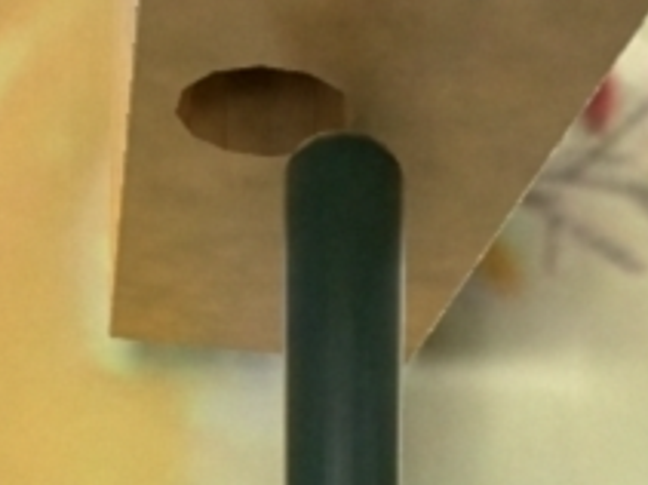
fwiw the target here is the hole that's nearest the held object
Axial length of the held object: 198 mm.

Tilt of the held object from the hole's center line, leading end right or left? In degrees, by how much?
1.0° right
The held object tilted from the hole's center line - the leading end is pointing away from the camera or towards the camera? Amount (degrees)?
3.5° away
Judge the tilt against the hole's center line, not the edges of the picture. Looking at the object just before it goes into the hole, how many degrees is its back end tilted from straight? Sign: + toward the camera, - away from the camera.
+3.5°
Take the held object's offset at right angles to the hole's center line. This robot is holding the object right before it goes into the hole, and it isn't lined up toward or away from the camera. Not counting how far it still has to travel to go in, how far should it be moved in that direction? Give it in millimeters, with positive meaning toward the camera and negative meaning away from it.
+1.7 mm
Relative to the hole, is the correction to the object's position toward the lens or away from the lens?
Toward the lens
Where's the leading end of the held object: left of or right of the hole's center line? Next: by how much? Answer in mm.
8.6 mm right
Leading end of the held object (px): (344,146)
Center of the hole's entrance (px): (265,114)
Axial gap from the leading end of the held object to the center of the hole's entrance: 2.3 mm
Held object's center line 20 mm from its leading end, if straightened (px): (345,322)
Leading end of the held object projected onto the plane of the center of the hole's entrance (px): (344,126)
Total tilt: 3.6°
